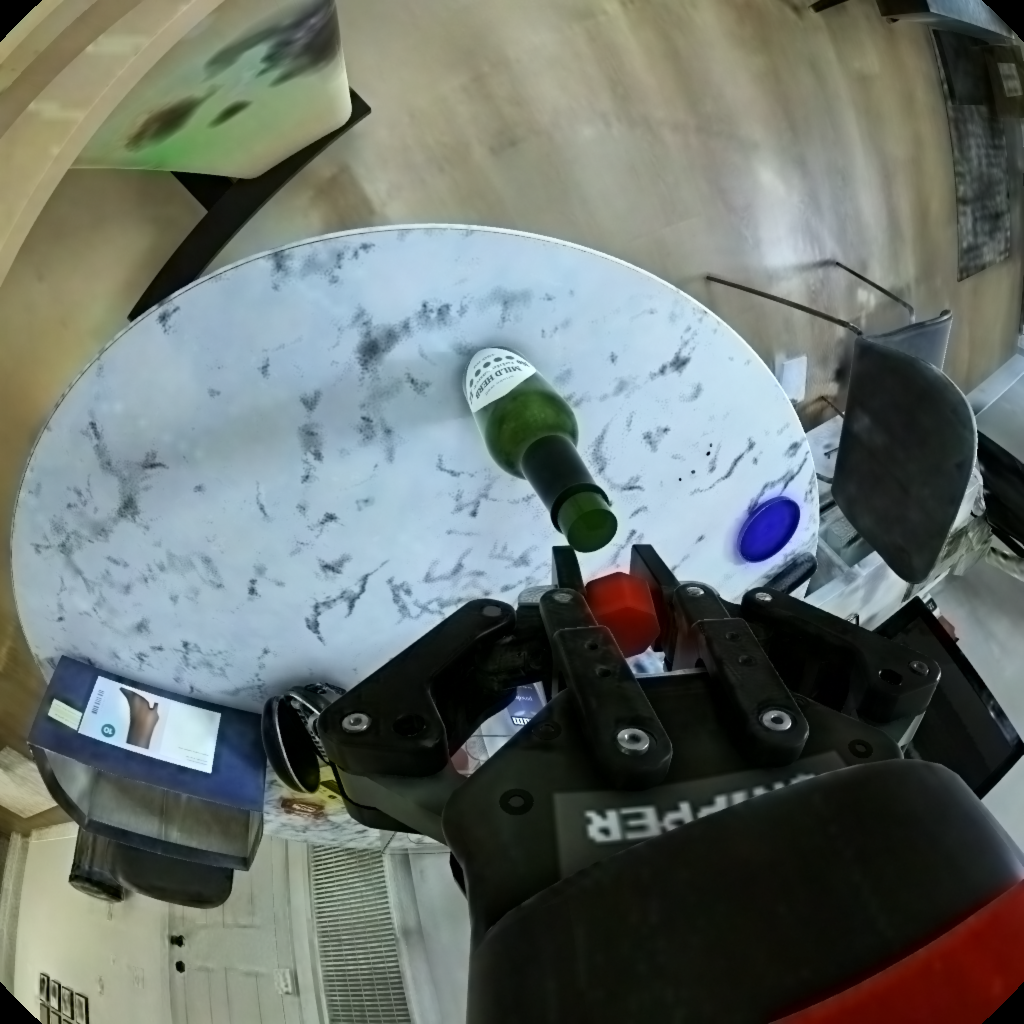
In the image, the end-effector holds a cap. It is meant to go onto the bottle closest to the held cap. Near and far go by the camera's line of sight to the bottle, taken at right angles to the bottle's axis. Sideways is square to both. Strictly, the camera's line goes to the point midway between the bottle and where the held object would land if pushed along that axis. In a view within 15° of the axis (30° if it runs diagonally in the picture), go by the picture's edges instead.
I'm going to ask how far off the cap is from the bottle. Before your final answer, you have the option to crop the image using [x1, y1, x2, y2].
[470, 460, 680, 670]
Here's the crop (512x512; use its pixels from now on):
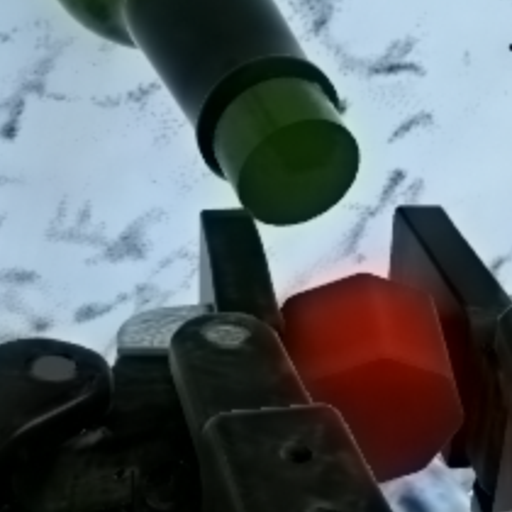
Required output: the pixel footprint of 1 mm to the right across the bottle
6.6
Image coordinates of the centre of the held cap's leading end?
(350,346)
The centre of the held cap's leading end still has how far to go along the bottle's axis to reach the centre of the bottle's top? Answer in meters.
0.037 m
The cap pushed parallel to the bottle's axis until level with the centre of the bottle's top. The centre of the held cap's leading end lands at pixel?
(255,174)
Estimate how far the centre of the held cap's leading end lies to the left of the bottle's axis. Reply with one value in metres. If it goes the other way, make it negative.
0.006
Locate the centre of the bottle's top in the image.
(299,174)
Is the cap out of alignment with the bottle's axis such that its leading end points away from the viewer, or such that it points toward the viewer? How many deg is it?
9° away
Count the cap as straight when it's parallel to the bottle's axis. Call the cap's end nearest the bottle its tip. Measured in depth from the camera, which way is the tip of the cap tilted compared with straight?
Away from the camera
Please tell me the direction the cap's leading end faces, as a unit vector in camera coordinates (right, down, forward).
[0.00, -0.53, 0.85]
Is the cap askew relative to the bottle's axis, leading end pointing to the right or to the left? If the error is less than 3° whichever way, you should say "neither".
right
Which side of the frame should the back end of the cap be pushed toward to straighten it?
Right
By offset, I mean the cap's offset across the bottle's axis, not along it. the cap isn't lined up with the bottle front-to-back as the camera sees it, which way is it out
forward, toward the camera
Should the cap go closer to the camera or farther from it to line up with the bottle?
Farther
